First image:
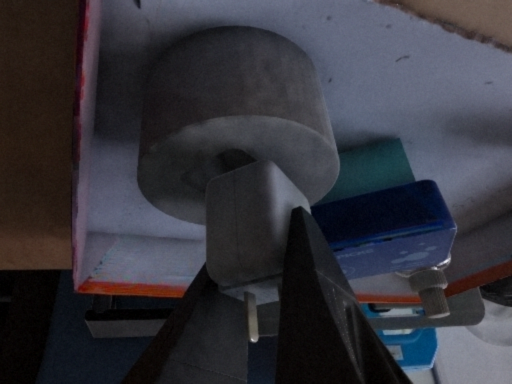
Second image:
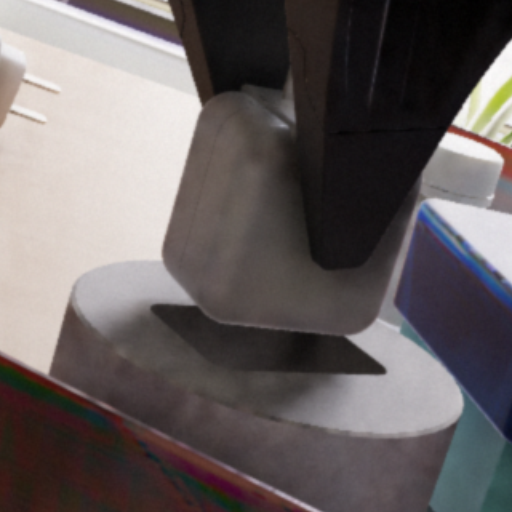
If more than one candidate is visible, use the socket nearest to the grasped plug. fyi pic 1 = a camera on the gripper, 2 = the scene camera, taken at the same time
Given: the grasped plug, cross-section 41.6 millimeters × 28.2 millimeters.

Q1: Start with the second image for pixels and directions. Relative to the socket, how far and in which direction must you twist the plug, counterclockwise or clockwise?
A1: Twist it 8° counterclockwise.
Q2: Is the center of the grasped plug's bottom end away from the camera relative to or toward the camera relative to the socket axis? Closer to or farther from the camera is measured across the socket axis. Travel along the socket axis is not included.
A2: Away
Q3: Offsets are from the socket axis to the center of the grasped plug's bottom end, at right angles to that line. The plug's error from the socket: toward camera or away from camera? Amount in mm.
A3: Away from camera, 7.5 mm.
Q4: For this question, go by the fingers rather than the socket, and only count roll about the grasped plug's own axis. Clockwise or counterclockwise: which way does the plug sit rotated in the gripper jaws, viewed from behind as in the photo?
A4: Clockwise
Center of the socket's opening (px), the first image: (240, 184)
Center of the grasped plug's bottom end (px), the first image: (259, 186)
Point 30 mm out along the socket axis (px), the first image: (246, 252)
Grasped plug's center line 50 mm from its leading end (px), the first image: (271, 312)
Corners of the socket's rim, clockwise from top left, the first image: (174, 178), (235, 144), (299, 190), (244, 214)
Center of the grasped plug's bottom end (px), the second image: (262, 308)
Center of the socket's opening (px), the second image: (269, 339)
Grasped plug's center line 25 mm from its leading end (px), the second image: (296, 195)
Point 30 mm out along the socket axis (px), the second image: (312, 201)
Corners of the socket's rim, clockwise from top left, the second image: (141, 302), (313, 312), (396, 375), (217, 369)
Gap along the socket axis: 3.4 mm
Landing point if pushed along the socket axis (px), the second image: (257, 323)
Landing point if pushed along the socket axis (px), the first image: (258, 179)
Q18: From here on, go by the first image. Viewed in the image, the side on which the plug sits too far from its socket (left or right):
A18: Right
